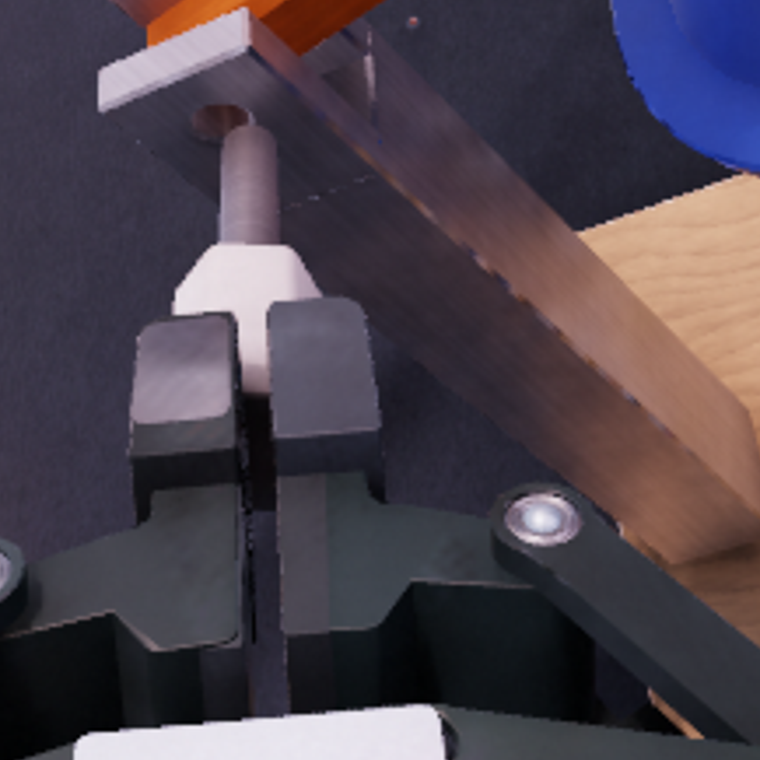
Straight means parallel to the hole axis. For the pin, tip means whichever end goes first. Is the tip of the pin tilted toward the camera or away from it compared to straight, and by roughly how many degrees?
Away from the camera, 25.6°

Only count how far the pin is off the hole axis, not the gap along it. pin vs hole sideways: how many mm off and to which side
3.2 mm, right

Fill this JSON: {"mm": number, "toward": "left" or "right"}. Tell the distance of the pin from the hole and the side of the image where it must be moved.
{"mm": 3.2, "toward": "left"}

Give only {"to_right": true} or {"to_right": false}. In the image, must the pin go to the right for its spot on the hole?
{"to_right": false}
